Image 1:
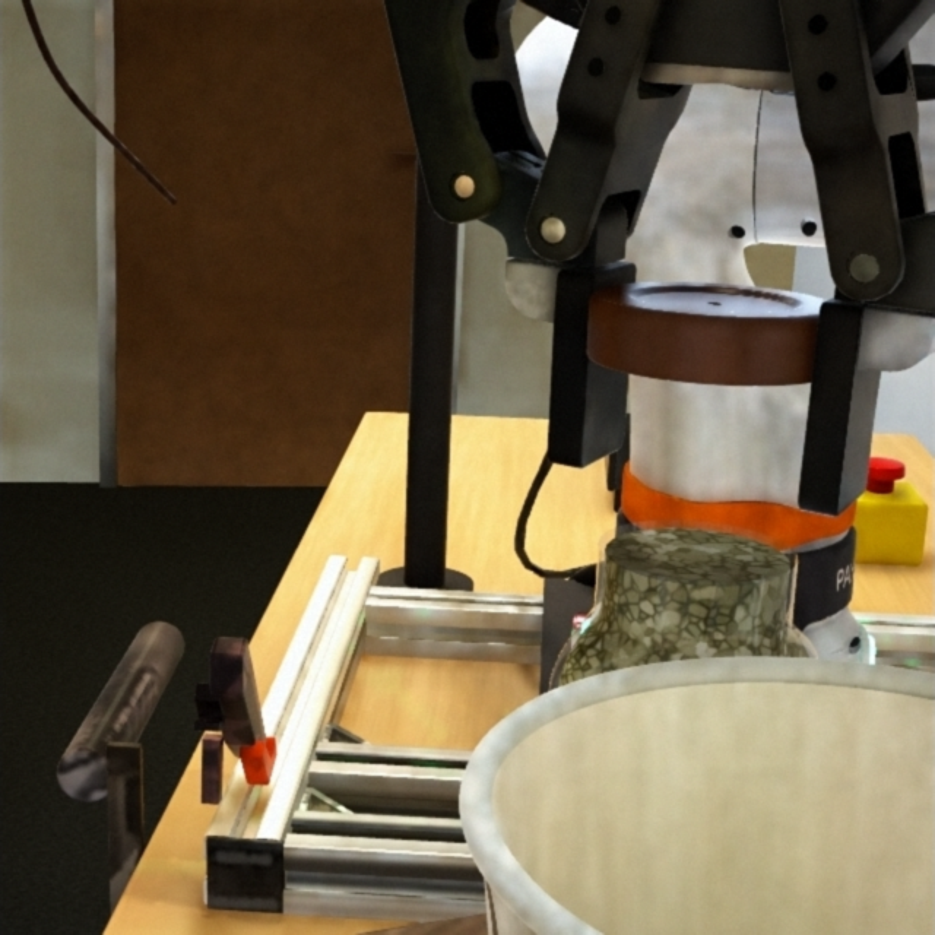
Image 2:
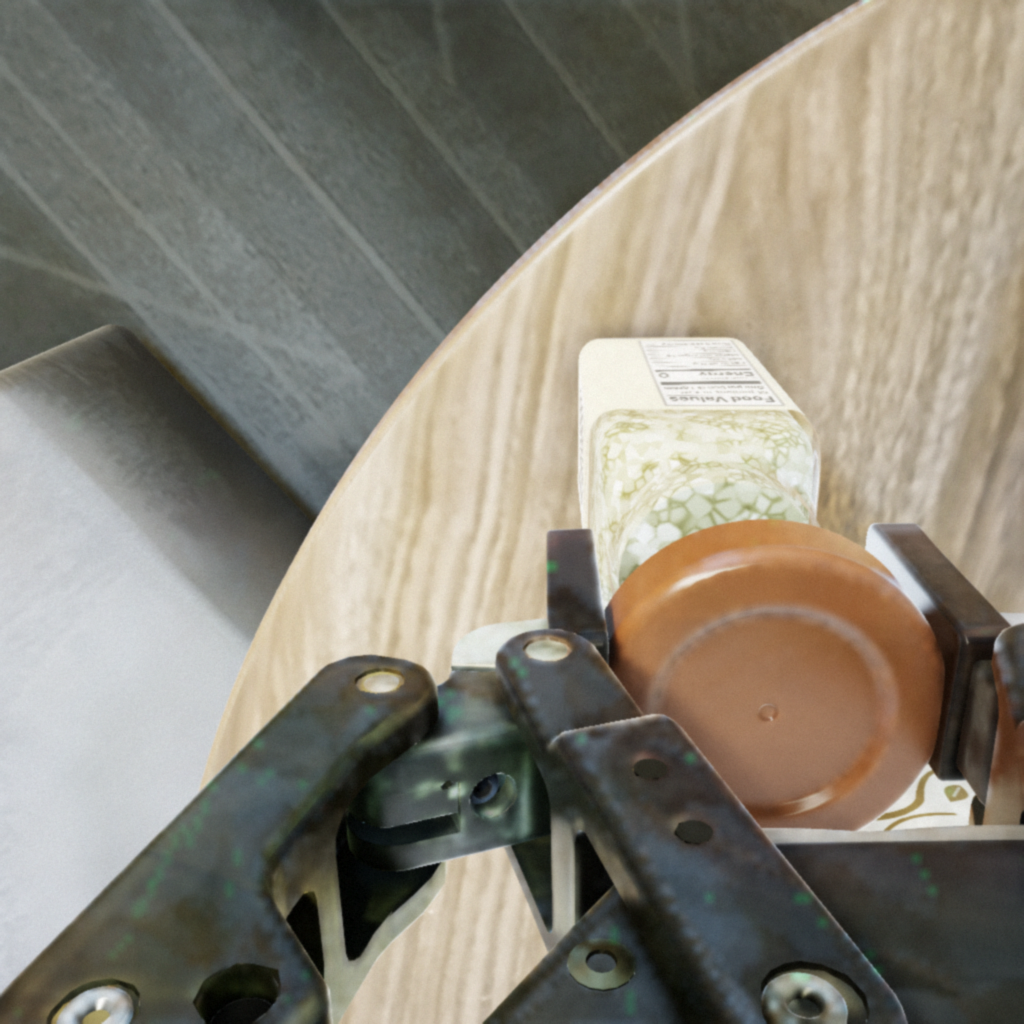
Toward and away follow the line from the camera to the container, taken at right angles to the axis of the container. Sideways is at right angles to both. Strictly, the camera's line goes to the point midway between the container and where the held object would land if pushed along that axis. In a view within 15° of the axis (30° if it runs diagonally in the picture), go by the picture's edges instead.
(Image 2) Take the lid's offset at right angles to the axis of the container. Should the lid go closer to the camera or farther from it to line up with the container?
Farther
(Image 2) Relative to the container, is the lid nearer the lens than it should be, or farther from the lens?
Nearer
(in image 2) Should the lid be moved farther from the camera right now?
Yes
